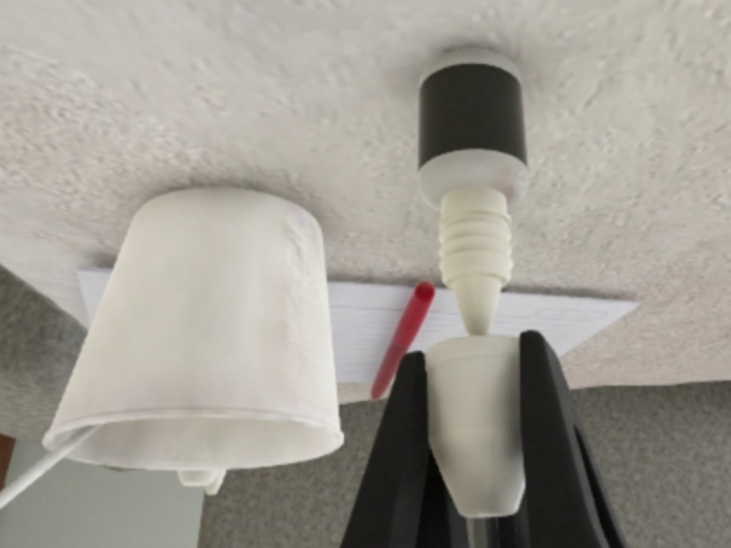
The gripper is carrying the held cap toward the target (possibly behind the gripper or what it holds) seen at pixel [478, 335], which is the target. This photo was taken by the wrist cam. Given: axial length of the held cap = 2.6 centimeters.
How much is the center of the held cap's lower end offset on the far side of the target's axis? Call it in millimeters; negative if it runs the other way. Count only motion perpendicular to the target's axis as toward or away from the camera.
1.7
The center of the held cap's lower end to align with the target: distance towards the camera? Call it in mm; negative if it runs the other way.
1.7
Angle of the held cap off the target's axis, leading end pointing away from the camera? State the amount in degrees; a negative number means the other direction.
-0.7
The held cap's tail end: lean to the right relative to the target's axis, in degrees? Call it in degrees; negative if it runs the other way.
-0.5
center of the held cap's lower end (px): [480, 350]
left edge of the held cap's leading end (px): [424, 354]
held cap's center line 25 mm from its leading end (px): [488, 510]
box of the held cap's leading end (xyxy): [424, 334, 534, 365]
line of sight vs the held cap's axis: 74.6 deg
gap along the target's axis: 2.2 mm
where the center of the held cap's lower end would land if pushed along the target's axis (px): [479, 338]
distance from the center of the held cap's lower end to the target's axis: 1.7 mm
